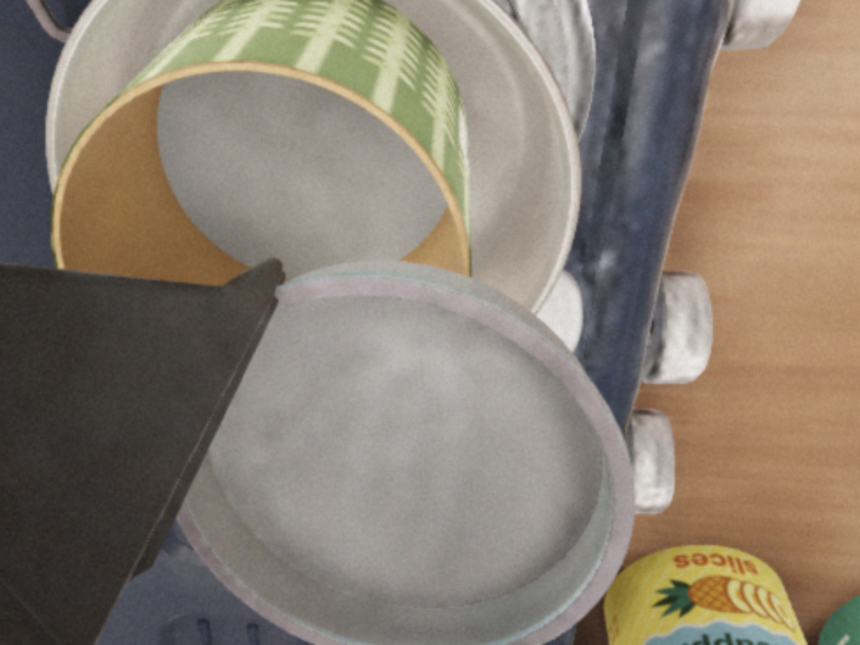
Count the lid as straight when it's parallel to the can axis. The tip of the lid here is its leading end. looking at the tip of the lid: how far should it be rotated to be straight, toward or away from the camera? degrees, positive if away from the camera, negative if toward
-4°
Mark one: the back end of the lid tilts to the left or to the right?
left
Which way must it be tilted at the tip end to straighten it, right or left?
left
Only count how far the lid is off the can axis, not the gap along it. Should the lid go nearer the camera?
Yes
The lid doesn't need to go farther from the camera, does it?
No, it doesn't.
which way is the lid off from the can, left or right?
right
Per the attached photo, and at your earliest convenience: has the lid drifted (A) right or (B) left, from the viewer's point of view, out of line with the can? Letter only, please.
A
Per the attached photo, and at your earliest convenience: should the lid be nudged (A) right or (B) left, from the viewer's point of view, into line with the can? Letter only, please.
B
